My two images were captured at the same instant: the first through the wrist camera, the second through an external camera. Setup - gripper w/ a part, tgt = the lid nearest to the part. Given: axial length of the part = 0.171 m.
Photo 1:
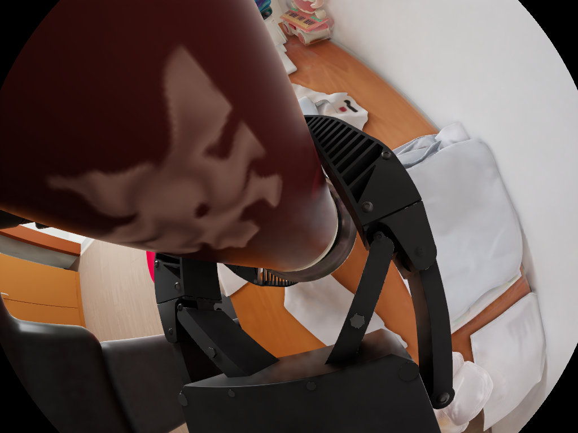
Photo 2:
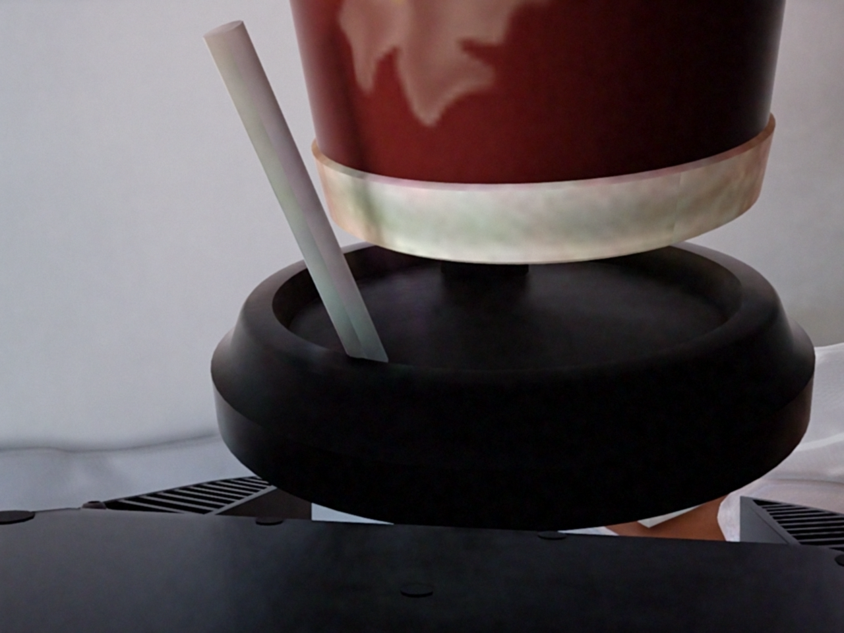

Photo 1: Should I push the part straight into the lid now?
No. Tilt the part's rear end 5° to the right and 3° toward the bottom of the picture, pivoting on its bottom. Shift the part 6.0 mm toward the top of the picture. Then guide it straight in.

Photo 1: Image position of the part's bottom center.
(292, 225)

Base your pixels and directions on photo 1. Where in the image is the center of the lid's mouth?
(298, 222)

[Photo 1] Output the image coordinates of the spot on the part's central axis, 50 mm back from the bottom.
(258, 197)

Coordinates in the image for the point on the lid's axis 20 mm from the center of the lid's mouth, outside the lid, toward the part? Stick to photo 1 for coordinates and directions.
(291, 215)

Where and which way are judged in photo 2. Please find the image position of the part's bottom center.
(537, 188)

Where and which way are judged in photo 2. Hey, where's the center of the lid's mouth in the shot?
(502, 286)

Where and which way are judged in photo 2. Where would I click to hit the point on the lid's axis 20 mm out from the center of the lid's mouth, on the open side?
(499, 158)

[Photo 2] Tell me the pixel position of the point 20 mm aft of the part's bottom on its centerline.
(533, 53)

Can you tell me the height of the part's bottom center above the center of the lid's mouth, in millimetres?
14.9 mm

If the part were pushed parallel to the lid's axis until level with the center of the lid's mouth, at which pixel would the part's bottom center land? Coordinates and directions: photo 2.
(538, 282)

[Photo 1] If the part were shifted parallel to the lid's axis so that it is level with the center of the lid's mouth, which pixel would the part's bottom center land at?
(298, 230)

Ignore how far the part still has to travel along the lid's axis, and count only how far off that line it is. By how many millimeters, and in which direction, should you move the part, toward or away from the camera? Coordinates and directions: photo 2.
1.9 mm toward the camera

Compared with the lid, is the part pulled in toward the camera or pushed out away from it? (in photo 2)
Pushed out
